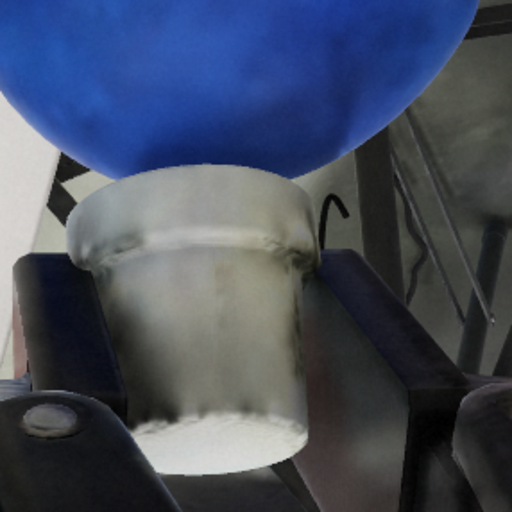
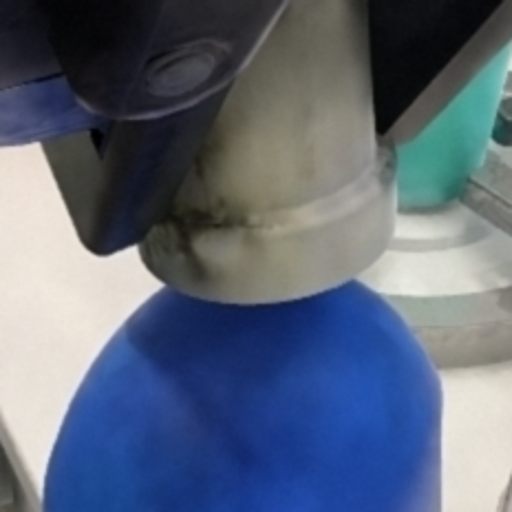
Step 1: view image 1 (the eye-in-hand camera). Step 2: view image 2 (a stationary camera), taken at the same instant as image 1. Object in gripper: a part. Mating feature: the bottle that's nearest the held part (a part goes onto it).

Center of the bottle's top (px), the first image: (241, 160)
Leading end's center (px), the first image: (188, 219)
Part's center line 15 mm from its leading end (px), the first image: (199, 354)
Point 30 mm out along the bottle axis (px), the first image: (255, 430)
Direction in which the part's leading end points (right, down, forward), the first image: [0.01, -0.91, 0.40]
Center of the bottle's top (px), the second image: (242, 310)
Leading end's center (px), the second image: (265, 231)
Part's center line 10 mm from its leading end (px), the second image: (258, 132)
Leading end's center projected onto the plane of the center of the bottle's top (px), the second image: (264, 273)
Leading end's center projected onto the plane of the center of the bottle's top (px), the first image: (186, 180)
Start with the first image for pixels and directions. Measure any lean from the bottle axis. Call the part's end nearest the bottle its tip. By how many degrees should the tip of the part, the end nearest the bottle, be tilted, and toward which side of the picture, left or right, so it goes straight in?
2° to the right
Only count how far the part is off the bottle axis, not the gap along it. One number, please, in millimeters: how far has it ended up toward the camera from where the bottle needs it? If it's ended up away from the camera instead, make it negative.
-3.3 mm
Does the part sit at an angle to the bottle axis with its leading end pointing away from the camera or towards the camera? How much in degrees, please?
Towards, 5°
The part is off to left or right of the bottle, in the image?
Left
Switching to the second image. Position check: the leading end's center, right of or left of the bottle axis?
Right
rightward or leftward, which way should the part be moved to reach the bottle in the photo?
leftward
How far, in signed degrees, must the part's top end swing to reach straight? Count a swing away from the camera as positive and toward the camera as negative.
-2°
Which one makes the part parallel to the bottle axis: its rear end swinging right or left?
Right
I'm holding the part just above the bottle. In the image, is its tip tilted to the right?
Yes
